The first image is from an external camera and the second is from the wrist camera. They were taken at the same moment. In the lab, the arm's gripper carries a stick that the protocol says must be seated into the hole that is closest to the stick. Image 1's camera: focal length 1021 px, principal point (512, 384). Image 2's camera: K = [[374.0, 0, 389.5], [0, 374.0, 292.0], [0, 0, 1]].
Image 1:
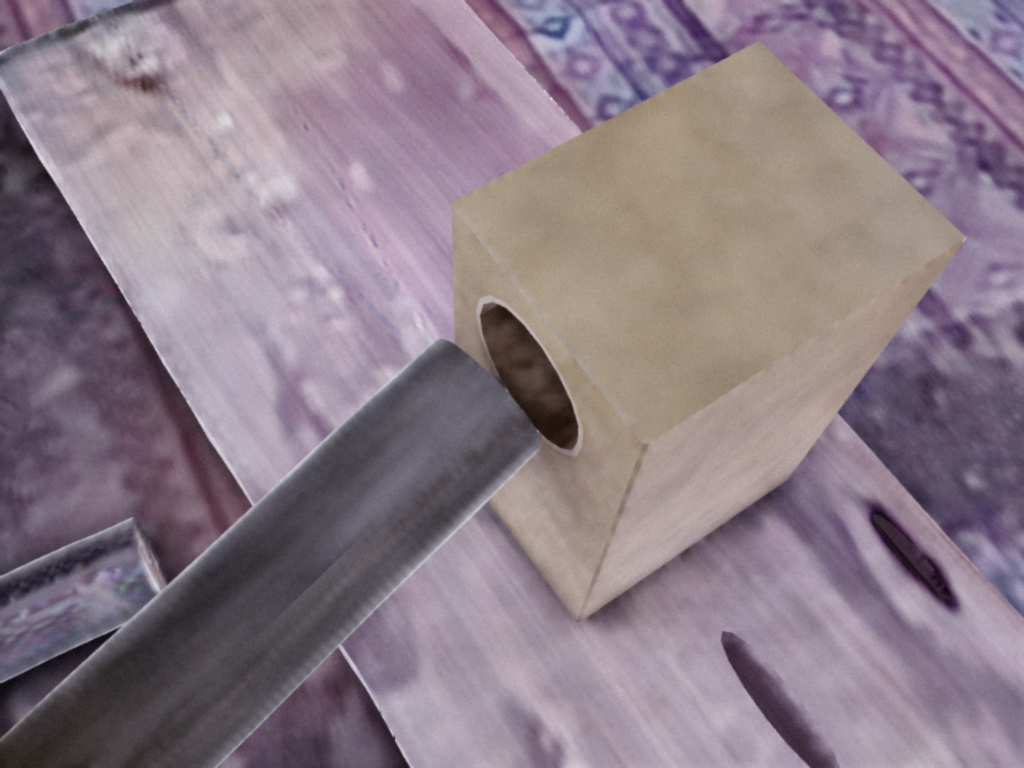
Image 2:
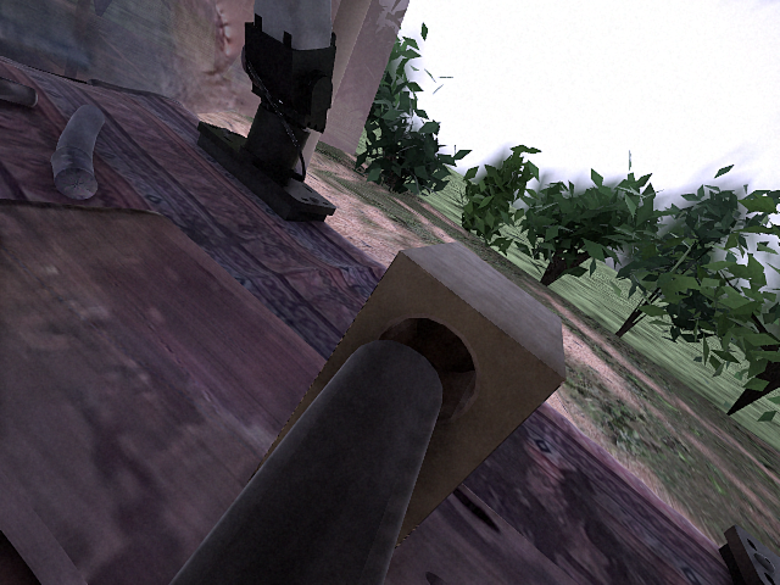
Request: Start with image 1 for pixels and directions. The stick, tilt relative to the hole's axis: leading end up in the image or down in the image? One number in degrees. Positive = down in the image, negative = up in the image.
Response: -13
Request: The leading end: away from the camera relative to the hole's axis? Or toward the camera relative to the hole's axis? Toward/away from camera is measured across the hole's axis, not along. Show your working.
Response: Image 1: leading end at (487, 394), hole at (527, 376)
Image 2: leading end at (392, 384), hole at (421, 370)
Let g be the gap along the axis, d the offset away from image 1's camera, and s the offset downward in image 1
s ≈ -0.8 mm
In image 1 it looks 6.7 mm out along the axis: 0.95 g + 0.31 d = 6.7
In image 2 it looks 7.0 mm out along the axis: 0.47 g + 0.84 d + 0.28 s = 7.0
Solving: g = 5.2 mm, d = 5.7 mm
Final answer: away
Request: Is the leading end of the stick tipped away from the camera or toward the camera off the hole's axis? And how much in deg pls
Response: toward, 3°
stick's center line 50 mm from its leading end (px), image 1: (234, 635)
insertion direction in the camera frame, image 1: [0.82, -0.49, 0.29]
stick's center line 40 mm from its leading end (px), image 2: (299, 560)
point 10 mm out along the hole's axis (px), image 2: (406, 386)
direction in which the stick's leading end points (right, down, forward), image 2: [0.31, -0.37, 0.88]
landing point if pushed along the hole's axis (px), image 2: (400, 376)
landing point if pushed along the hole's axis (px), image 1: (515, 378)
